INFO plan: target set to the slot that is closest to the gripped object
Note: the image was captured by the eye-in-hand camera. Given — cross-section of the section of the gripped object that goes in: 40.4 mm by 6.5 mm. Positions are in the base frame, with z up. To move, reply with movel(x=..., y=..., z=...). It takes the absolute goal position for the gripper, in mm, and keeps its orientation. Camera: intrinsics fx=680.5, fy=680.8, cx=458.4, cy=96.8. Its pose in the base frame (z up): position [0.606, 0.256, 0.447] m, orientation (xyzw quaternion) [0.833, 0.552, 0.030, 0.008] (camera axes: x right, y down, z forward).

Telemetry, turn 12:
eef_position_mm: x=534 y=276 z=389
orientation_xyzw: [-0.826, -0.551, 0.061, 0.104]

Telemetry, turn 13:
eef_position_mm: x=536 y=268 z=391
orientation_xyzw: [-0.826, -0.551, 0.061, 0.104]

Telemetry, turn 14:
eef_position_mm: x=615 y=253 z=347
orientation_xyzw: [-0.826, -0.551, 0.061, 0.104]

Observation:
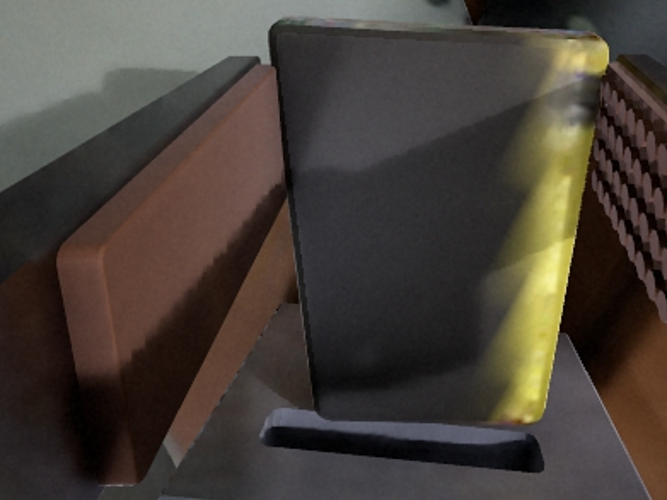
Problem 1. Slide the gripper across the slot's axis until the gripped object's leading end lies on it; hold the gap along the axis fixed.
movel(x=613, y=250, z=350)
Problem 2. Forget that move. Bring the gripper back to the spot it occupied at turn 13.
movel(x=536, y=268, z=391)
